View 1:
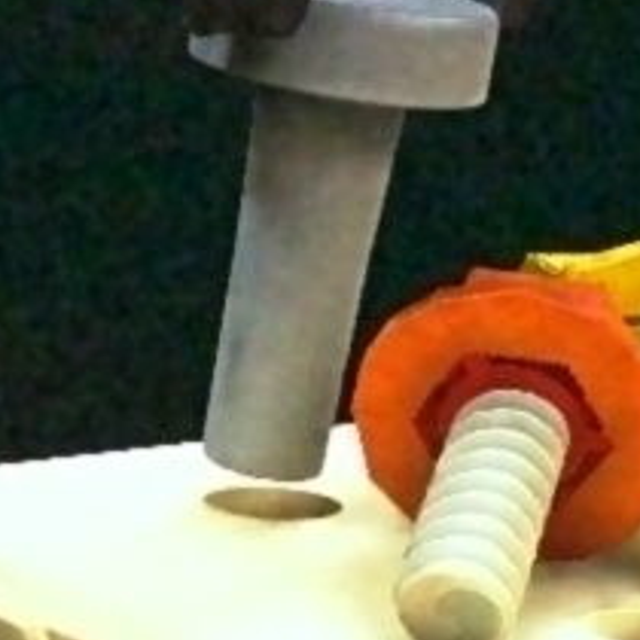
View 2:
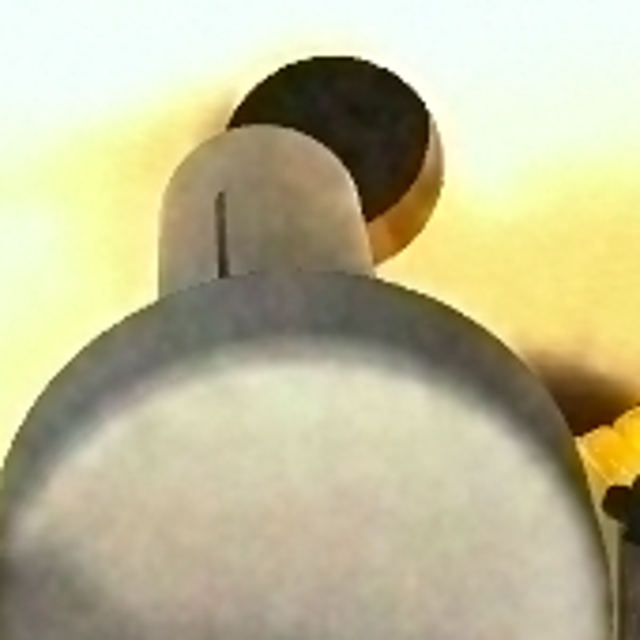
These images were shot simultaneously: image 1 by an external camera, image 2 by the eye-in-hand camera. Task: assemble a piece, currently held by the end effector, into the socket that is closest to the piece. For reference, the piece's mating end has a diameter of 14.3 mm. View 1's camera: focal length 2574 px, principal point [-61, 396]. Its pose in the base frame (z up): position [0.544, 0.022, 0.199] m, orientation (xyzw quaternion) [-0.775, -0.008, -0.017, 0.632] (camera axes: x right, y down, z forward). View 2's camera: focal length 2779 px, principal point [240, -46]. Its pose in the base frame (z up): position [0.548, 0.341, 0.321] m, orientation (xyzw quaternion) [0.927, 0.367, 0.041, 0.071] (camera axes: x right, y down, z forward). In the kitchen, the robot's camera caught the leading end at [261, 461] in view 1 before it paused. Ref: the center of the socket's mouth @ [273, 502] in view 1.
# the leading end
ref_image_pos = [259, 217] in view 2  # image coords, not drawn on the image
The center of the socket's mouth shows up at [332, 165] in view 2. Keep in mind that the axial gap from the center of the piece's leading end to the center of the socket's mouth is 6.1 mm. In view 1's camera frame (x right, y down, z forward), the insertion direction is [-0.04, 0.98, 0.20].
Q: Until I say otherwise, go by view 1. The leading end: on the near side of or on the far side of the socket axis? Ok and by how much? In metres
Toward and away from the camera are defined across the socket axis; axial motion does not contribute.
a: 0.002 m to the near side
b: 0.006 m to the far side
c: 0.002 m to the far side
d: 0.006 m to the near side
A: d
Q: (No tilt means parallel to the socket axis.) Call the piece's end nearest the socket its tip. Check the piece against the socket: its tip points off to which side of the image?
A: Left
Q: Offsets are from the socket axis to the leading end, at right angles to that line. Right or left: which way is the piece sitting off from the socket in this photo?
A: left
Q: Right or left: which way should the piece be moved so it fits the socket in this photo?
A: right
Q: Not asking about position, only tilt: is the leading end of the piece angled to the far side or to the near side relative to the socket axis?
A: Far side
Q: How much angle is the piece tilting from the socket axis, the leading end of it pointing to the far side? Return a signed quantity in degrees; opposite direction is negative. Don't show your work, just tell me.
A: 5
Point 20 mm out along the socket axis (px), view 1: [284, 334]
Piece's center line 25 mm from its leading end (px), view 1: [301, 252]
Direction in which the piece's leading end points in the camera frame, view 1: [-0.14, 0.95, 0.29]
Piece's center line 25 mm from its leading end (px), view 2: [275, 377]
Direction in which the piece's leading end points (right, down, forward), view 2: [-0.03, -0.30, 0.95]
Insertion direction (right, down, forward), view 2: [-0.02, -0.16, 0.99]
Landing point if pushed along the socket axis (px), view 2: [257, 195]
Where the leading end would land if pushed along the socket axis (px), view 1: [258, 512]
